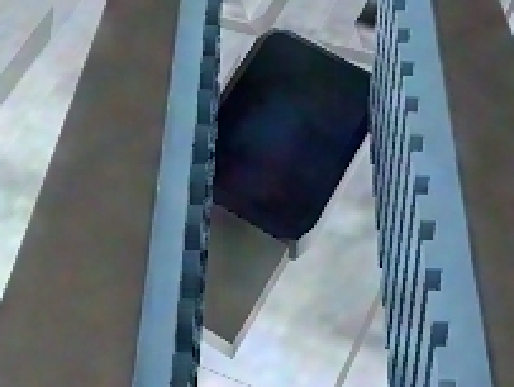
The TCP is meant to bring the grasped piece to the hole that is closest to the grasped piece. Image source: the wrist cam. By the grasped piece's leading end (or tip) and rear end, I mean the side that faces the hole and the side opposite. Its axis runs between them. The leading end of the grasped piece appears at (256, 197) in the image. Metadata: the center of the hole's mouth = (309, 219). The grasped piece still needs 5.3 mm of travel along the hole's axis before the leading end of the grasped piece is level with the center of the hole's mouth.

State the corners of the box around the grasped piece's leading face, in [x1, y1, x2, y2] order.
[132, 58, 378, 361]

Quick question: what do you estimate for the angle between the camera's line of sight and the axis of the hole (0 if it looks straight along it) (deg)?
36

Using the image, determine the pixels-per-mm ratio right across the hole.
10.1

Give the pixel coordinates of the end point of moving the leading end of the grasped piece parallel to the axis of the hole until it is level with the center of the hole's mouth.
(269, 227)

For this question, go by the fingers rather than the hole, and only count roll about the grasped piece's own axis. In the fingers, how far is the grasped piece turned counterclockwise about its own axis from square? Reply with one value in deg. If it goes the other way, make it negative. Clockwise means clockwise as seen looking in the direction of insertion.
-29

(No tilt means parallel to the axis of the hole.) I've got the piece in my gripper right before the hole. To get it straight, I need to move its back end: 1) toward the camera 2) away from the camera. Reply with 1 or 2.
2

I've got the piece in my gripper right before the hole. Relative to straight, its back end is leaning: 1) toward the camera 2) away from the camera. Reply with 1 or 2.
1

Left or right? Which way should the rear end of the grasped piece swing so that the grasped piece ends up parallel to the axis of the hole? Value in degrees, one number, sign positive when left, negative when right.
9

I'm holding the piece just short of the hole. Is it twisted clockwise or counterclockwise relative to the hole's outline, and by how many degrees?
Clockwise, 4 degrees.

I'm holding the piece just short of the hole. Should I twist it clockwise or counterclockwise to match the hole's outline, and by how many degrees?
Counterclockwise, 4 degrees.
